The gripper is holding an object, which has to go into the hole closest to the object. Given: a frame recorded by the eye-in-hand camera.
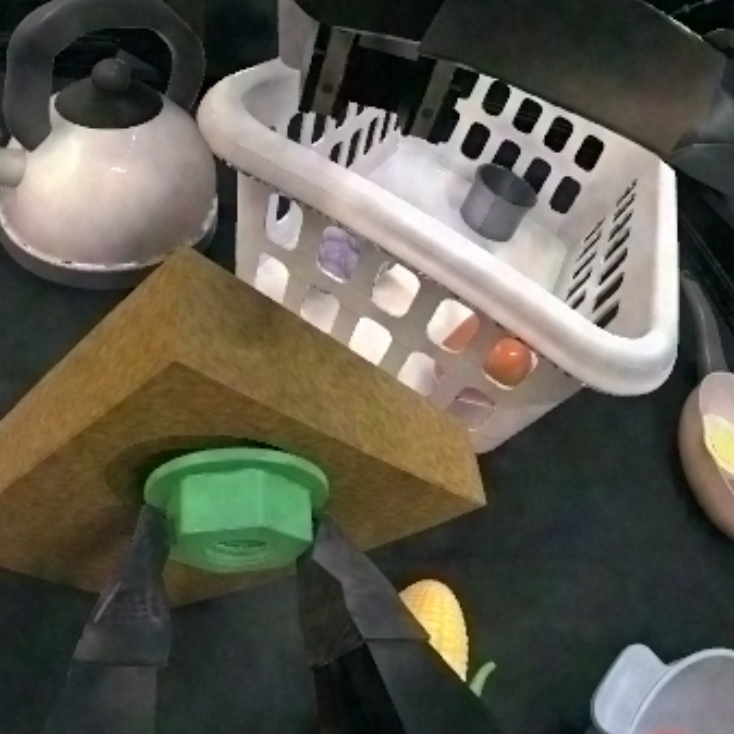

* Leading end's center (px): (236,490)
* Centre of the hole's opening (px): (207,485)
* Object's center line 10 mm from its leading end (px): (238,539)
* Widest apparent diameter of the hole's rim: 207 px
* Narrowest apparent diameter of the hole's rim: 87 px
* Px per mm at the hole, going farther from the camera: 2.2
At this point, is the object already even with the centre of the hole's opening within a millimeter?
Yes
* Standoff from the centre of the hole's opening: 0.8 mm
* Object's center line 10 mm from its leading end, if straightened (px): (236,540)
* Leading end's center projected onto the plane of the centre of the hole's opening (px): (236,486)
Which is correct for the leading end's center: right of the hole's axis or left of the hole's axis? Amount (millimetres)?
Right, 5.4 mm
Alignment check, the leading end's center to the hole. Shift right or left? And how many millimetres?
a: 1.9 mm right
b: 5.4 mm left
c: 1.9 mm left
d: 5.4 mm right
b
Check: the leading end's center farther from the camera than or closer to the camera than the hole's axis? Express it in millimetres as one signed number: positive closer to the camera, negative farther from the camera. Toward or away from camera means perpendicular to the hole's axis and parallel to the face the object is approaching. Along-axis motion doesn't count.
-0.6
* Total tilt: 2°
